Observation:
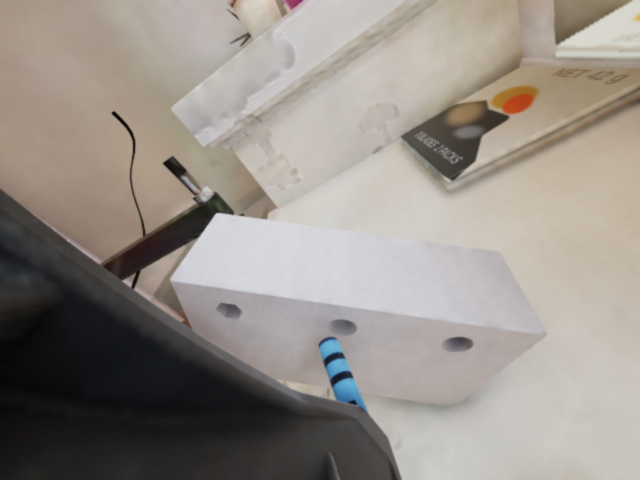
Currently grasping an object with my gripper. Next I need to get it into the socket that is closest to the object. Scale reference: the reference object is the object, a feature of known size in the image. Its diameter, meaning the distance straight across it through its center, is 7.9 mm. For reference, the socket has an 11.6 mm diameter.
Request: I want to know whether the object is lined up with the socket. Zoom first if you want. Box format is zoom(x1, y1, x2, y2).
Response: zoom(250, 290, 390, 430)
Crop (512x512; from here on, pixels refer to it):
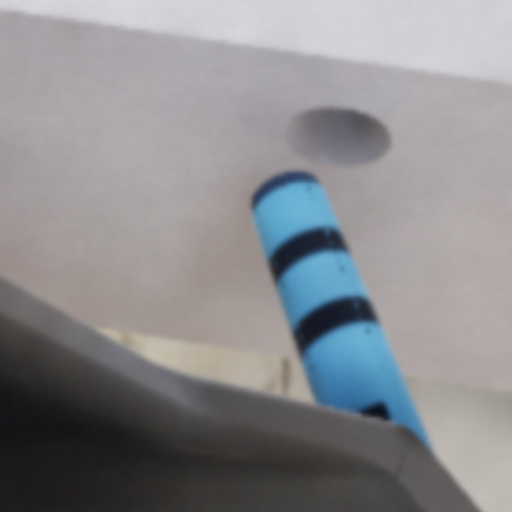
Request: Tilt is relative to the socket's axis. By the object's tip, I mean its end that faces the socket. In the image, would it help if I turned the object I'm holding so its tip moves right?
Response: Yes
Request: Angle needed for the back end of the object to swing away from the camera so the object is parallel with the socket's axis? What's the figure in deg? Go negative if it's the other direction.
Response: 6
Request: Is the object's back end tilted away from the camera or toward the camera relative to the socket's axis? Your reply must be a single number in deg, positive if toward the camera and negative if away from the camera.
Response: 6
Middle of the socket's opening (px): [337, 138]
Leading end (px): [283, 191]
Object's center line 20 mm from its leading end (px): [358, 388]
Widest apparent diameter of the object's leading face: 72 px
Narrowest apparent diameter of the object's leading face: 39 px
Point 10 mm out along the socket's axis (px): [332, 229]
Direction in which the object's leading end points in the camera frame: [-0.30, -0.55, 0.78]
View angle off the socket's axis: 59°
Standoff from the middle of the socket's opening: 6.2 mm
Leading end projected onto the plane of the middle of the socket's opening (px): [288, 137]
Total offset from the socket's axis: 5.3 mm
